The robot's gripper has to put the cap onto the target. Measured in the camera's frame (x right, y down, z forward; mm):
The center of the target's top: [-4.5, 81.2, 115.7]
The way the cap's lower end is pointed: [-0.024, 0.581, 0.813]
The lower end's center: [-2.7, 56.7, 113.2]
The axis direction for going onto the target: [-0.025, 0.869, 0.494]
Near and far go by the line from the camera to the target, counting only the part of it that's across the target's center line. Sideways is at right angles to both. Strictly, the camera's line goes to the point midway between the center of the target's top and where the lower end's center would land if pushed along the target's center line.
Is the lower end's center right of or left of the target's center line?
right
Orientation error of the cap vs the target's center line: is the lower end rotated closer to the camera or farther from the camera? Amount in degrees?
farther, 25°
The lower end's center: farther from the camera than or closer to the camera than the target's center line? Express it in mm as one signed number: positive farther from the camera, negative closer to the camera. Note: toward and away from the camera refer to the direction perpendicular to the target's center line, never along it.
9.9
